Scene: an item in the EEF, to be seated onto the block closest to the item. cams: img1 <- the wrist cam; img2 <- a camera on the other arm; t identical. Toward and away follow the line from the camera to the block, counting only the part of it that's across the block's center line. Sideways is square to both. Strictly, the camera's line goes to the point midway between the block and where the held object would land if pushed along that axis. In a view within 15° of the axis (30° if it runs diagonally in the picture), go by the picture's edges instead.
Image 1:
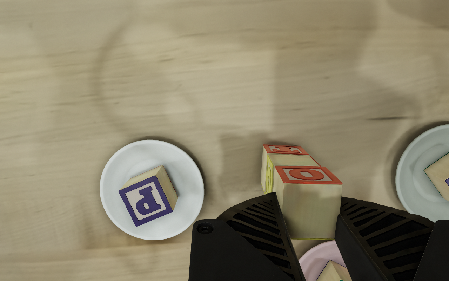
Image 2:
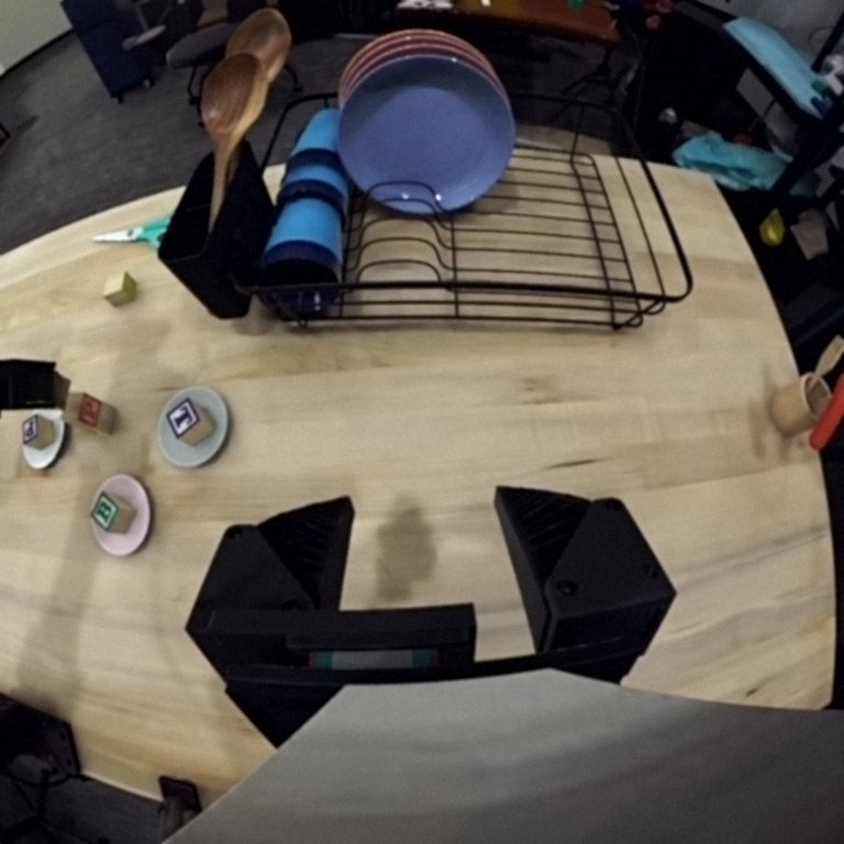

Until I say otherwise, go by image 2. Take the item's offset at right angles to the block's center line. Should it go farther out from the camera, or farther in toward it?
Farther in toward the camera, 3 mm.
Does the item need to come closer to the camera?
Yes.
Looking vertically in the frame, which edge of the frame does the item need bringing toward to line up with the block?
The bottom edge
